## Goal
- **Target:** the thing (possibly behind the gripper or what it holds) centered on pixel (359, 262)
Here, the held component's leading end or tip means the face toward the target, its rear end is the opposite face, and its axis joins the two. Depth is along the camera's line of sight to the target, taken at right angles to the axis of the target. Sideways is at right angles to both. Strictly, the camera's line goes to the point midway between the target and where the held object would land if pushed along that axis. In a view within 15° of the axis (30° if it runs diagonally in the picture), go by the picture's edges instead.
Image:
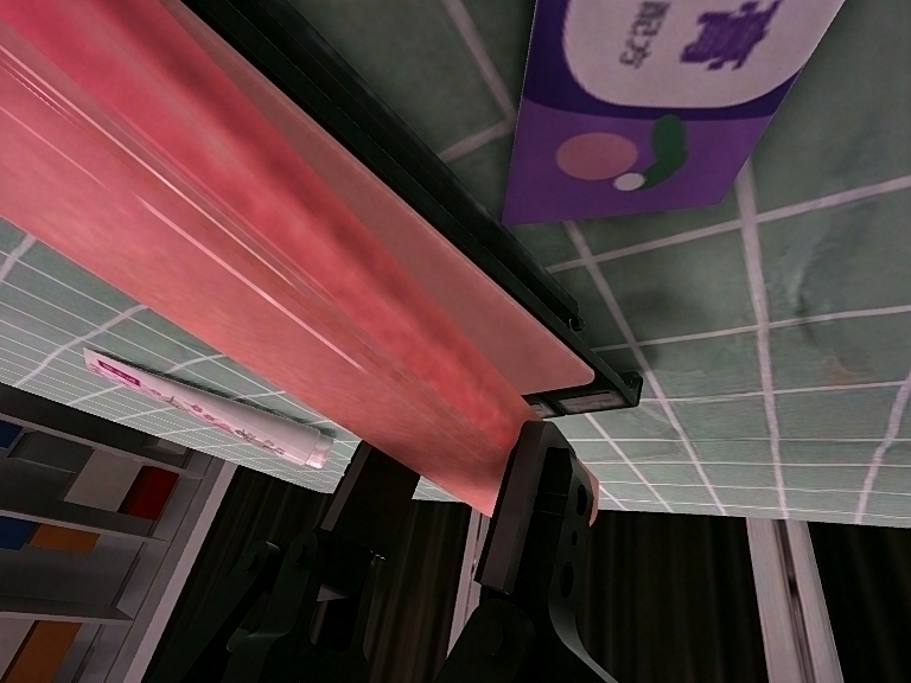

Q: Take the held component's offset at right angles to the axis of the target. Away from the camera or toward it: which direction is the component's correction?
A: Away from the camera.
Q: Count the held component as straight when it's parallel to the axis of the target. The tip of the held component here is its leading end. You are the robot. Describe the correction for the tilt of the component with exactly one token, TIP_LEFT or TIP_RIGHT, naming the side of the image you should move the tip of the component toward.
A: TIP_LEFT
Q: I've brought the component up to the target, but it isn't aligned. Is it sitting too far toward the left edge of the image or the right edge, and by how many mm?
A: The right edge, 8.5 mm
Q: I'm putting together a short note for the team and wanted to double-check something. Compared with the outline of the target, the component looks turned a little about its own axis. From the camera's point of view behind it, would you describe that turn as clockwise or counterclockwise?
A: Clockwise
